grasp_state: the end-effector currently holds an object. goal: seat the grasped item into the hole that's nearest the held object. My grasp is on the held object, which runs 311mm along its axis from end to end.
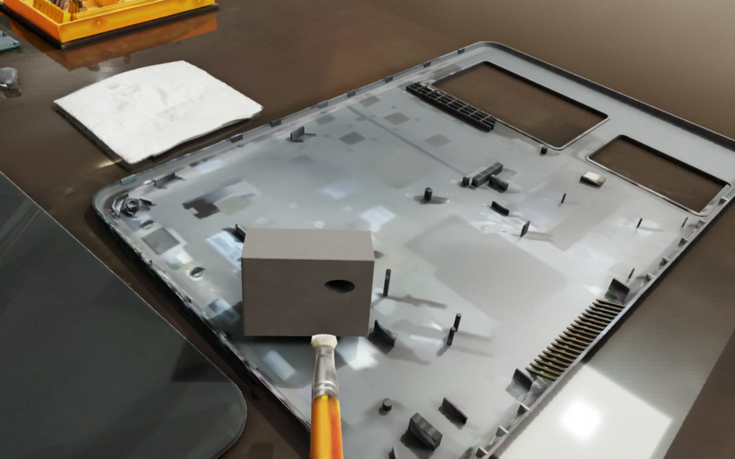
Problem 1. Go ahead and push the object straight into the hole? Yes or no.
No. Swing the object's tail end 8.5 deg farther from the camera, pivoting on its leading end. Move the object 6.8 mm right and 4.8 mm closer to the camera. Then push it straight in.
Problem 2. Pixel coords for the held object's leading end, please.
(324, 334)
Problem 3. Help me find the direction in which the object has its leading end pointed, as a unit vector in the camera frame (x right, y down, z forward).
[-0.08, -0.34, 0.94]
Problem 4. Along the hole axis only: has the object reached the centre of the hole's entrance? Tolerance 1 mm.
no
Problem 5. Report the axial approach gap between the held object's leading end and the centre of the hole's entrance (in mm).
25.5 mm
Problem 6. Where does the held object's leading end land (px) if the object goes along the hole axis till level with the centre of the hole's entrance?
(323, 296)
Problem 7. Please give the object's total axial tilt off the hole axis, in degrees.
8.5 deg
